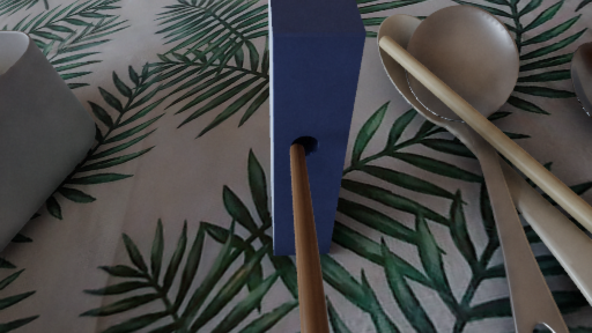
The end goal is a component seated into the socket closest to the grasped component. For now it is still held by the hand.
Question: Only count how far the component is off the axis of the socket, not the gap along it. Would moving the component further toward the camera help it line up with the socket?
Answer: No
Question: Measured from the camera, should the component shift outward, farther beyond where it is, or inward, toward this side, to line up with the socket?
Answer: Outward
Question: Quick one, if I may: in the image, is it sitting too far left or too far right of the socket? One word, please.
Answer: left
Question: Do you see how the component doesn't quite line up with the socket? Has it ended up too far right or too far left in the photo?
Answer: It's ended up too far left.
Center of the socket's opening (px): (305, 146)
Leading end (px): (296, 146)
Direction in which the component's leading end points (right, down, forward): [-0.07, -0.74, 0.67]
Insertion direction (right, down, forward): [-0.07, -0.73, 0.68]
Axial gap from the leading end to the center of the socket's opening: 3.4 mm
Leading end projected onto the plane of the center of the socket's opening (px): (295, 137)
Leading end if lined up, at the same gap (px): (306, 155)
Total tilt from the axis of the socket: 0°
